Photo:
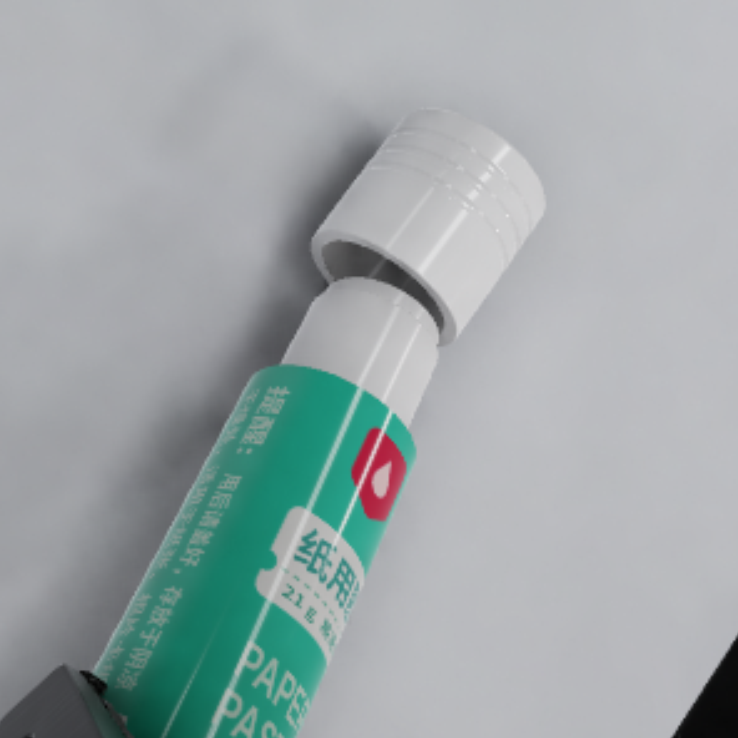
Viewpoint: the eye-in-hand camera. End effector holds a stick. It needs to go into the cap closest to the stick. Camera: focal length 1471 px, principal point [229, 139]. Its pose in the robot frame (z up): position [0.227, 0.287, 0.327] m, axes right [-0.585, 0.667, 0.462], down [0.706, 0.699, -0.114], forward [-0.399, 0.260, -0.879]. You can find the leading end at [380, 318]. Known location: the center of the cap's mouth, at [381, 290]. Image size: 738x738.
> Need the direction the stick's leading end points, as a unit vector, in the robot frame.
[-0.97, -0.03, -0.26]
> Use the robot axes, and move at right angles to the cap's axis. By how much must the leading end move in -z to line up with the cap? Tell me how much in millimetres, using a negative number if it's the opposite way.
0.5
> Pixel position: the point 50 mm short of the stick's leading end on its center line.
[234, 623]
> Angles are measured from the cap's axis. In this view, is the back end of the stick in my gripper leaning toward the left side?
No
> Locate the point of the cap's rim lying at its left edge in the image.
[322, 247]
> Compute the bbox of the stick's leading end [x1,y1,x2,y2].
[324, 276, 439, 359]
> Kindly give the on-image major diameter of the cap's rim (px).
146 px
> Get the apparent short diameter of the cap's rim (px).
55 px
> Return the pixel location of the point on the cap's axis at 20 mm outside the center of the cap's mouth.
[303, 397]
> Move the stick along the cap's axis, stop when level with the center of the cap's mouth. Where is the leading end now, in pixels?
[394, 300]
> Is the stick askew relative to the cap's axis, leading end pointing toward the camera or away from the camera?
Away
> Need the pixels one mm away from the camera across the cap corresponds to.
2.7
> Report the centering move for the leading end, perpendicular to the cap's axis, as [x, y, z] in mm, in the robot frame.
[0.0, -2.3, -0.5]
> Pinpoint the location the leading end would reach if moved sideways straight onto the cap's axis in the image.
[368, 308]
